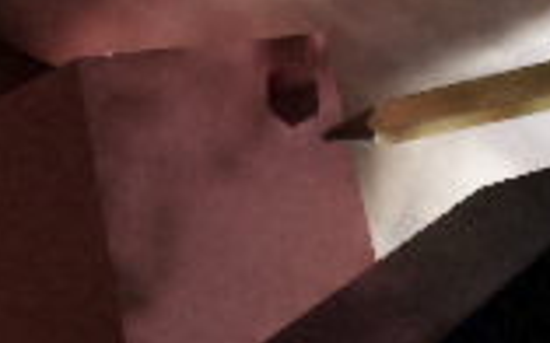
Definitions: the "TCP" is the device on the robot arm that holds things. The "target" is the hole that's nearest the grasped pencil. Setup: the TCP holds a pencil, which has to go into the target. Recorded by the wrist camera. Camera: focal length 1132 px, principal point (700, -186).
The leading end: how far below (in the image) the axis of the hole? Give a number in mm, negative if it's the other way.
9.0

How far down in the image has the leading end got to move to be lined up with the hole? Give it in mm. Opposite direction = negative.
-9.0

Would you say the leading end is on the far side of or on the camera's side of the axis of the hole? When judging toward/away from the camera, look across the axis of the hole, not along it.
far side

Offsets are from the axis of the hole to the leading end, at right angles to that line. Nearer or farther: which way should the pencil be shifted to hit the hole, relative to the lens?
Nearer

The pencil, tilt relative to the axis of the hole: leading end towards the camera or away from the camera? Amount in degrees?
away, 7 degrees

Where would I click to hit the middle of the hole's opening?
(293, 94)

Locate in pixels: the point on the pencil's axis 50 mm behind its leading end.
(533, 88)

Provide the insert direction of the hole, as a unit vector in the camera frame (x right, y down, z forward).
[-0.82, 0.40, 0.40]

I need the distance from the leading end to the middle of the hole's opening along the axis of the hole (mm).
1.6 mm

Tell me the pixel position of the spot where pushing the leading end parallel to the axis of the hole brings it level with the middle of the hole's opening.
(319, 139)

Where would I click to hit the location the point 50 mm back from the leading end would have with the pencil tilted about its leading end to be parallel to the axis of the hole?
(544, 47)

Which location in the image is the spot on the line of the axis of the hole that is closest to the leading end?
(299, 91)
